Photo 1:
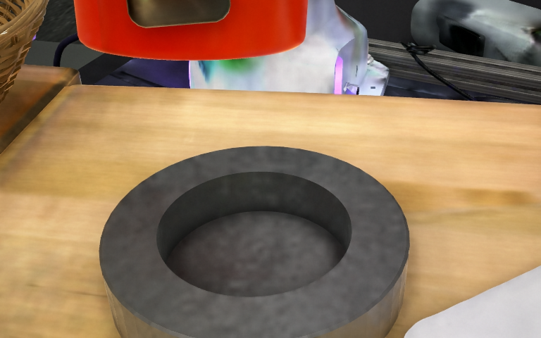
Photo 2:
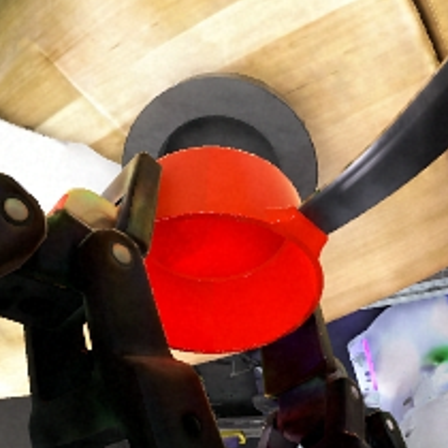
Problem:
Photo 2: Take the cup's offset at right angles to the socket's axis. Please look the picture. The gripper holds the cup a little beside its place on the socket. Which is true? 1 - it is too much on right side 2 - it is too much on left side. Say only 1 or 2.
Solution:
1

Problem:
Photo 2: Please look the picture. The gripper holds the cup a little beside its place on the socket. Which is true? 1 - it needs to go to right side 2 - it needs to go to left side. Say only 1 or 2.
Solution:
2

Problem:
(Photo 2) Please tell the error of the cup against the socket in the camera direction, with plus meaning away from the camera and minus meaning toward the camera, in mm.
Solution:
-13.6 mm

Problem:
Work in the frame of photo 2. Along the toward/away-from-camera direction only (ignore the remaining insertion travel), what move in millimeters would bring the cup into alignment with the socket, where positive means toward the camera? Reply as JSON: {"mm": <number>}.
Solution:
{"mm": -13.6}

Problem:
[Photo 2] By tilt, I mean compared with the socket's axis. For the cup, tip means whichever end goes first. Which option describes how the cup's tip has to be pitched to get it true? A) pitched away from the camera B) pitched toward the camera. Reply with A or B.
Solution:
A

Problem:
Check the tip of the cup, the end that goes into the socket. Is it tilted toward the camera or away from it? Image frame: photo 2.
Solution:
Toward the camera

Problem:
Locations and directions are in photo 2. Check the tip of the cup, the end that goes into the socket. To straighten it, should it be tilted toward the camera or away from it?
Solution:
Away from it

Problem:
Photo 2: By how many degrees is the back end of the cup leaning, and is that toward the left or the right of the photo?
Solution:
10°, toward the right.

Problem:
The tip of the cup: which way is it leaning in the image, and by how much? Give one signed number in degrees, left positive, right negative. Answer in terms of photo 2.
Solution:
10°

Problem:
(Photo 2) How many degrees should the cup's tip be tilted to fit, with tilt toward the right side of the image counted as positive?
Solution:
10°
